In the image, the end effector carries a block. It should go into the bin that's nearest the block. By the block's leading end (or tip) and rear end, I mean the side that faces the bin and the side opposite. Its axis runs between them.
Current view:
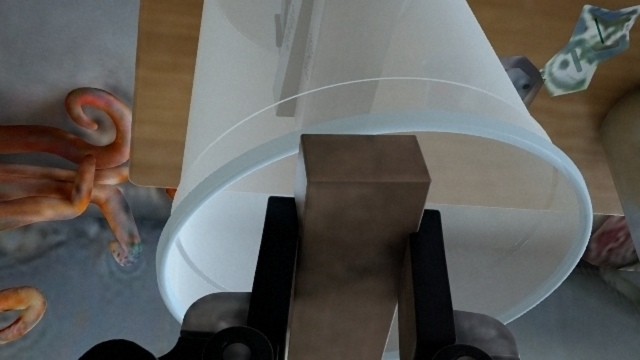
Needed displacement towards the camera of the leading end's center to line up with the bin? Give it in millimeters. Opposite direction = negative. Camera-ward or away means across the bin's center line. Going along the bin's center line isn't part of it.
-21.4
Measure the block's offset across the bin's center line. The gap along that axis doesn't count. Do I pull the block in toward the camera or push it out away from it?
Push it out away from the camera, 21.4 mm.
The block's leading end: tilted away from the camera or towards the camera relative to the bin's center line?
Away
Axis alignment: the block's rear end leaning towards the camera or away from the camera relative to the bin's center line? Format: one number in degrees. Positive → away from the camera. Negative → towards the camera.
-8
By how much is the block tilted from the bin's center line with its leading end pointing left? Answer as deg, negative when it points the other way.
1
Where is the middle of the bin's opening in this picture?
[376, 272]
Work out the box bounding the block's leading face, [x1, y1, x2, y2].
[276, 132, 417, 348]
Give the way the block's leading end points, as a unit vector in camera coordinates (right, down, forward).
[-0.12, -0.67, 0.73]
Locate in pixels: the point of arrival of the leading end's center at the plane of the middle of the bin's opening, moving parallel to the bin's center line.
[334, 233]
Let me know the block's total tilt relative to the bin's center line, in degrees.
8
